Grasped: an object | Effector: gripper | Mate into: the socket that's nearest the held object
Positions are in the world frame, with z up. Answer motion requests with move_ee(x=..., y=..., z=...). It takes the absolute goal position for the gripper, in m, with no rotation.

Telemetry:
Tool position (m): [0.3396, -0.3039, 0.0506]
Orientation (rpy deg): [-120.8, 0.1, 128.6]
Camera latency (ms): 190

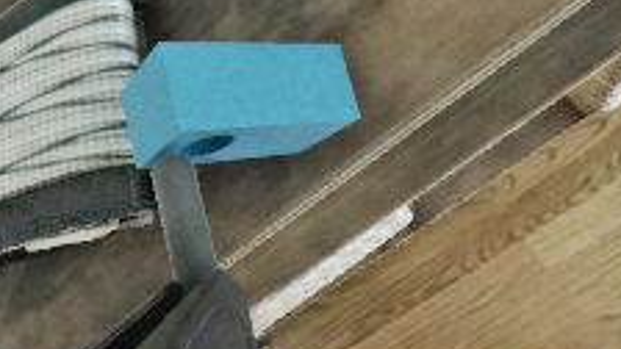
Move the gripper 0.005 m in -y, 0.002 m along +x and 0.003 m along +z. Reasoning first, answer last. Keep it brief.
Now at [0.3396, -0.3039, 0.0506]
Move by [0.0020, -0.0050, 0.0030]
x: 0.3396 + 0.0020 = 0.3416
y: -0.3039 - 0.0050 = -0.3089
z: 0.0506 + 0.0030 = 0.0536
Answer: move_ee(x=0.3416, y=-0.3089, z=0.0536)
